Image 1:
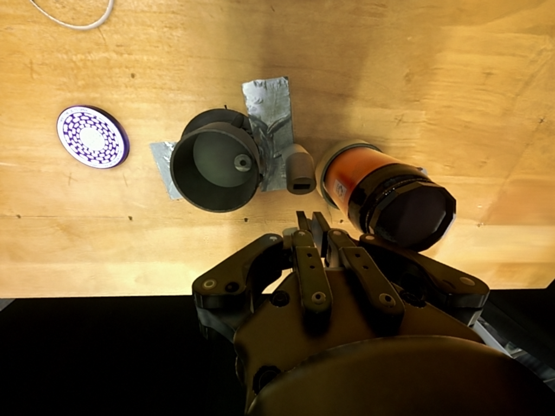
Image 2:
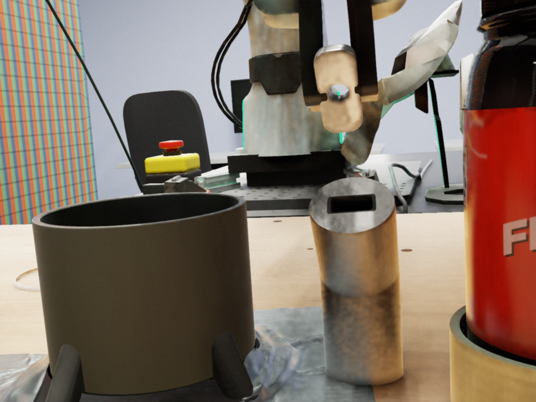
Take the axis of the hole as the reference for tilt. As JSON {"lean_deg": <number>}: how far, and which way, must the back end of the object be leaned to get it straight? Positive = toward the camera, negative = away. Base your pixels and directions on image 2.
{"lean_deg": 6}

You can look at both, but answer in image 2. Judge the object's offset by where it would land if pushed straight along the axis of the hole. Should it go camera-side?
No.

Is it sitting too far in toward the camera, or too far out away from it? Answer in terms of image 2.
Too far in toward the camera

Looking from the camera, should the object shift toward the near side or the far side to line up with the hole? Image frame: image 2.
Far side
